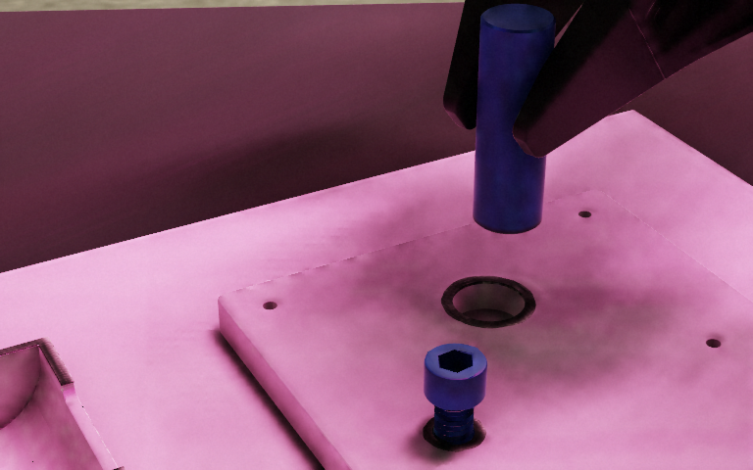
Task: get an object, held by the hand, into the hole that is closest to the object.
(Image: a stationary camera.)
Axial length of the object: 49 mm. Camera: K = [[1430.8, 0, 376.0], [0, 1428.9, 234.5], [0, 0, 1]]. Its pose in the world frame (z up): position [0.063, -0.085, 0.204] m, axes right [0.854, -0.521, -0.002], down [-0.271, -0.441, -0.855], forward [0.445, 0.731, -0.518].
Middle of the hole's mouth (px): x=488, y=300
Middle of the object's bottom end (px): x=507, y=217
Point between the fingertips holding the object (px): x=494, y=135
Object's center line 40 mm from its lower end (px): x=516, y=57
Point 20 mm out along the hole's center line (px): x=492, y=228
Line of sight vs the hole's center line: 56.3°
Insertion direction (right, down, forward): [0.00, 0.86, 0.52]
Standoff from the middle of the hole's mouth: 0.0211 m
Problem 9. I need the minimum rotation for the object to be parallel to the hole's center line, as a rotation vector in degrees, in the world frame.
[0, 0, 0]
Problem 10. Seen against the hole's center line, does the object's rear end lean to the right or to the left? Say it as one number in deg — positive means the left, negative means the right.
-0.1
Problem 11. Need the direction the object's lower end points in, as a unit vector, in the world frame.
[-0.01, -0.01, -1.00]
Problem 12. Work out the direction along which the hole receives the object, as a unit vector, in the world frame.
[0.00, 0.00, -1.00]
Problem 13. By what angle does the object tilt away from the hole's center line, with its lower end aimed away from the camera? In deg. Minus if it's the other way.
-0.6
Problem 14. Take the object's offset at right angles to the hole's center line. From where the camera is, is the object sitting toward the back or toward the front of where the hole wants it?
back
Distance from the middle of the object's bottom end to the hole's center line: 0.0047 m
